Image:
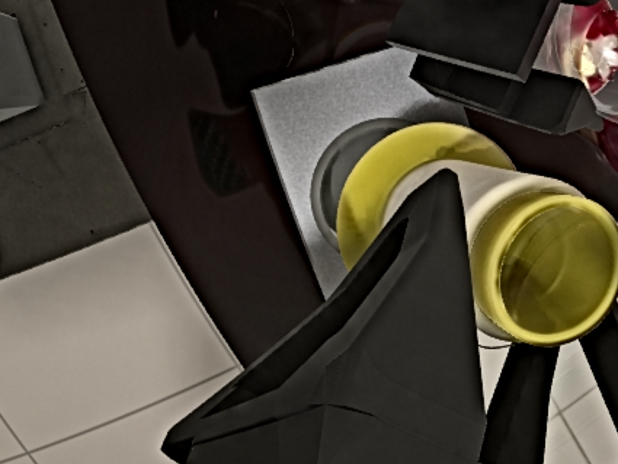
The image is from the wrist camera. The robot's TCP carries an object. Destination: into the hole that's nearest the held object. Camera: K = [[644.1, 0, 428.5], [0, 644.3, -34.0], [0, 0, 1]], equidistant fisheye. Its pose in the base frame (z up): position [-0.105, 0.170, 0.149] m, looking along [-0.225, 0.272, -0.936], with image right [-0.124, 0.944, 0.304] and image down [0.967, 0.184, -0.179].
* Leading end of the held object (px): (435, 221)
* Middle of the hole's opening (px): (387, 193)
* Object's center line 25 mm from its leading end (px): (470, 235)
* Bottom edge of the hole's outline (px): (388, 258)
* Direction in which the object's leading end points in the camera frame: [-0.33, 0.23, 0.92]
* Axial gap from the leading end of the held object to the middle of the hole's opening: 0.098 m
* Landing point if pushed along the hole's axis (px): (363, 176)
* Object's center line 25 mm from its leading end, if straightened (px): (467, 240)
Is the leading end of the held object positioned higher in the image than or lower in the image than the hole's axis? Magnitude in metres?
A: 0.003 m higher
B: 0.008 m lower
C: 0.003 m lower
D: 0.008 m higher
D
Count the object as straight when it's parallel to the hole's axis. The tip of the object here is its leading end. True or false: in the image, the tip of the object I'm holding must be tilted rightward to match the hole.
True
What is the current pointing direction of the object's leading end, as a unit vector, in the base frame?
[0.05, -0.02, -1.00]
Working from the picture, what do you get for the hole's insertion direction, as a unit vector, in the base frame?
[0.00, 0.00, -1.00]
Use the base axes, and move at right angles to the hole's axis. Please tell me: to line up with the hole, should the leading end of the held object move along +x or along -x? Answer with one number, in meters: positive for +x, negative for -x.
+0.007
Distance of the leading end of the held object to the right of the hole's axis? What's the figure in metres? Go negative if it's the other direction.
-0.011
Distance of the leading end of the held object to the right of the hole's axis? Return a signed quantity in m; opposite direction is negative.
-0.011
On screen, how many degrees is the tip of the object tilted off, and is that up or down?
3°, down
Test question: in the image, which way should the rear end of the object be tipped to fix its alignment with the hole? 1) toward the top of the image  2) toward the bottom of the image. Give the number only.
2
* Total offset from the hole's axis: 0.013 m
